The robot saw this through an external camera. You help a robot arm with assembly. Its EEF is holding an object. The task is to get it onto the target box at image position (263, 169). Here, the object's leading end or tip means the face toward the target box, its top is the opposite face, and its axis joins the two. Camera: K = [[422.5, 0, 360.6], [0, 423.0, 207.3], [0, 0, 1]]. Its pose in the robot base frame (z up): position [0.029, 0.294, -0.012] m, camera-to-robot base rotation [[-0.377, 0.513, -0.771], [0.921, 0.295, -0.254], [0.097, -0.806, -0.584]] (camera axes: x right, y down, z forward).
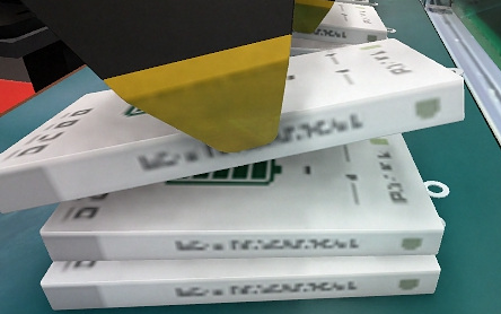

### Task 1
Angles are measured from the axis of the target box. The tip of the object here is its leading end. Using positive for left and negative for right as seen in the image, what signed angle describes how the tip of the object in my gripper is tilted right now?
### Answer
-12°
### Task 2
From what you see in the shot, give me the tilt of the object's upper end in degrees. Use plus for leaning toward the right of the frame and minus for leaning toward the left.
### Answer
-12°
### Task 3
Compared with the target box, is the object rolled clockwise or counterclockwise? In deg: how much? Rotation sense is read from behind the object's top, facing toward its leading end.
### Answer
Counterclockwise, 4°
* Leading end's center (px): (249, 122)
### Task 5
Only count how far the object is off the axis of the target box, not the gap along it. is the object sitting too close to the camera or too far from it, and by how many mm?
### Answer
too close to the camera, 5.5 mm
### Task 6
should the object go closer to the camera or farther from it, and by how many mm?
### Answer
farther from the camera, 5.5 mm
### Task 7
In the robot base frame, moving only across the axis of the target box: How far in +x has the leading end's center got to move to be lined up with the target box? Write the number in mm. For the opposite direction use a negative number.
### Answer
-6.8
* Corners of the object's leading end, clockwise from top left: (0, 215), (99, 124), (397, 67), (465, 120)
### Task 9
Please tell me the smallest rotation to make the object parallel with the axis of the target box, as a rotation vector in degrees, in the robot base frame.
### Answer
[-14, -1, 0]
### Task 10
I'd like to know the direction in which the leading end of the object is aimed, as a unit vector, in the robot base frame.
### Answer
[-0.01, 0.25, -0.97]
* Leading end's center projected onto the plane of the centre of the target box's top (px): (253, 176)
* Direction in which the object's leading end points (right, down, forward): [0.14, 0.85, 0.51]
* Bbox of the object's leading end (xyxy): [0, 67, 465, 215]
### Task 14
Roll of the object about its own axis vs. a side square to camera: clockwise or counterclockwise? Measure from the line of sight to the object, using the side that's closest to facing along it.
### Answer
Clockwise
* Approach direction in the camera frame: [-0.10, 0.81, 0.58]
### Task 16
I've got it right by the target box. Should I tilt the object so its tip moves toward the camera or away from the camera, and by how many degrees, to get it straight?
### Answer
Tip away from the camera, 8°
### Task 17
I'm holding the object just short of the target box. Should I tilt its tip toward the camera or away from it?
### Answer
Away from the camera.
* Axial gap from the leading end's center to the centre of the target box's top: 23.2 mm
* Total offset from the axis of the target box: 6.8 mm
